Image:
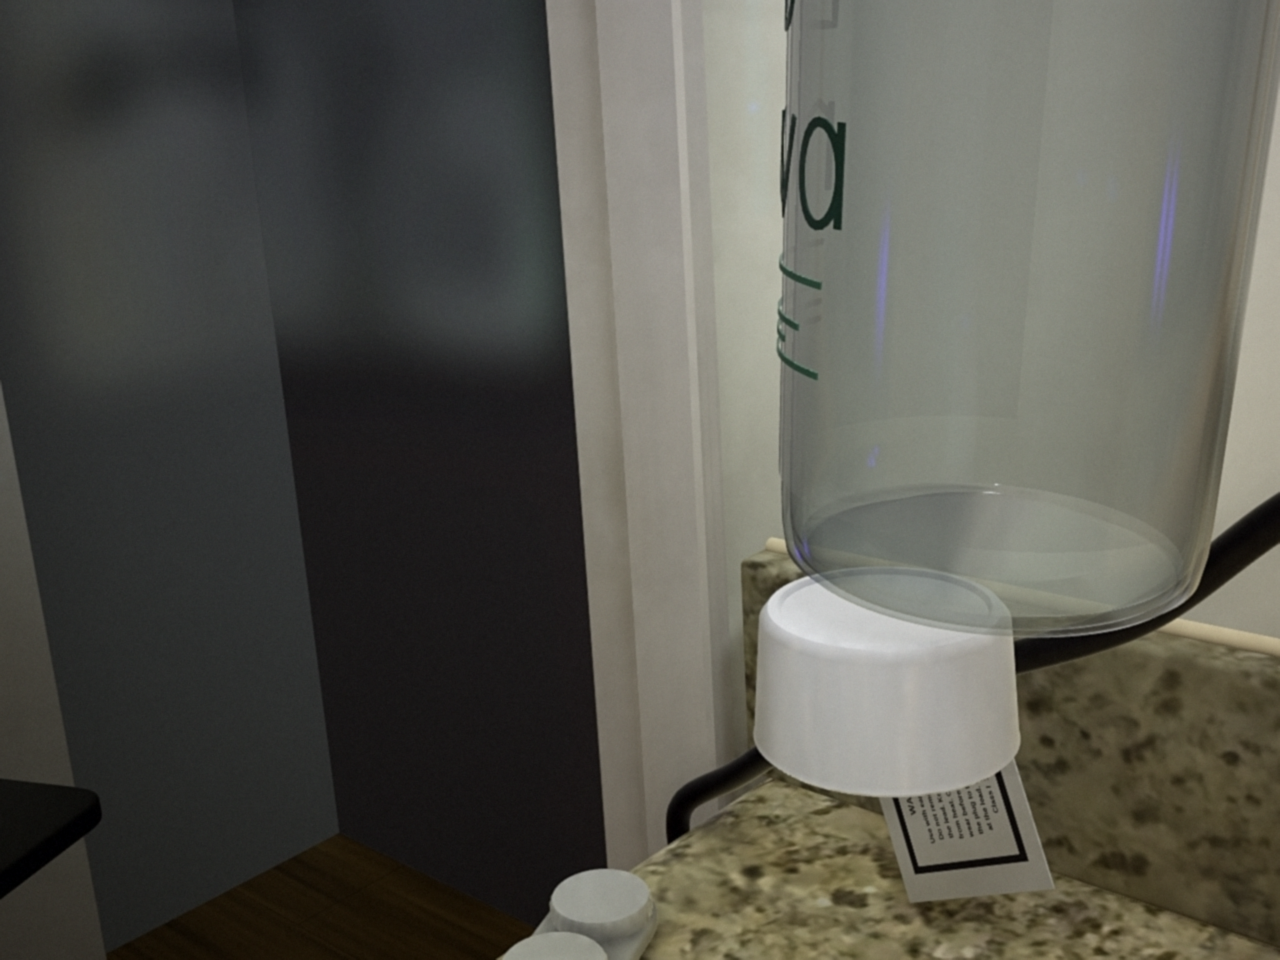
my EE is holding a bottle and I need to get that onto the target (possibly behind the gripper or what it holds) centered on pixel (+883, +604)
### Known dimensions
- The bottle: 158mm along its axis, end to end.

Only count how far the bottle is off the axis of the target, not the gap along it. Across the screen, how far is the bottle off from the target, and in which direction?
13.6 mm to the right
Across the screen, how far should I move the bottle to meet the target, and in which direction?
13.6 mm to the left
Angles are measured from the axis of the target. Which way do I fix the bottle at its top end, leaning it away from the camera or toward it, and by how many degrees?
Away from the camera, 2°
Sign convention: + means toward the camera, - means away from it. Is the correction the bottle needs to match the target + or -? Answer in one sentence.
The correction is +.
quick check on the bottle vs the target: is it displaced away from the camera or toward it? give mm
away from the camera, 3.9 mm
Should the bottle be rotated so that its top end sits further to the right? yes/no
no
